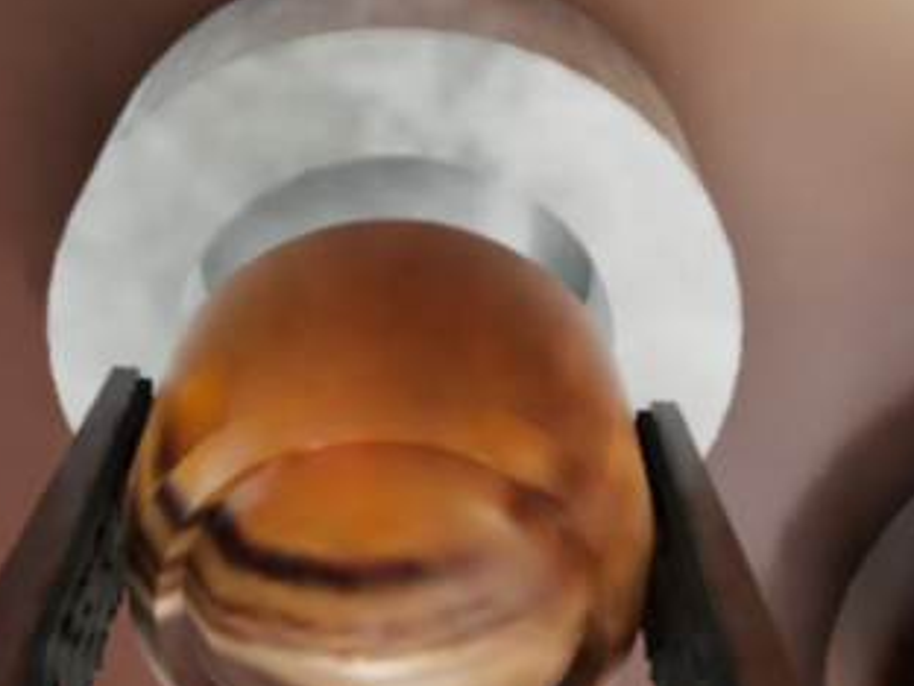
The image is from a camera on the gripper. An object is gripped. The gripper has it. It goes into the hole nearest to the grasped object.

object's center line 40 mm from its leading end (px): (383, 631)

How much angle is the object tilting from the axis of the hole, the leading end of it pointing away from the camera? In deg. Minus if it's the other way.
-1

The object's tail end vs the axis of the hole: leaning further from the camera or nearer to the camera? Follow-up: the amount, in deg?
further, 1°
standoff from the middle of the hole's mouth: 20.2 mm
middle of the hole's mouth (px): (395, 351)
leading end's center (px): (394, 401)

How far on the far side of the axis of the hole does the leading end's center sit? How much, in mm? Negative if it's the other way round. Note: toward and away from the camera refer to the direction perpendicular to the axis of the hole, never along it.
-6.3

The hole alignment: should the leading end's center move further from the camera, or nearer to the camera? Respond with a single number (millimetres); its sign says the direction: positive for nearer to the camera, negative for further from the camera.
-6.3
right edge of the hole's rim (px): (614, 355)
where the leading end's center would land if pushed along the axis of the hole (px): (396, 318)
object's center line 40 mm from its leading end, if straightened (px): (389, 629)
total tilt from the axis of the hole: 1°
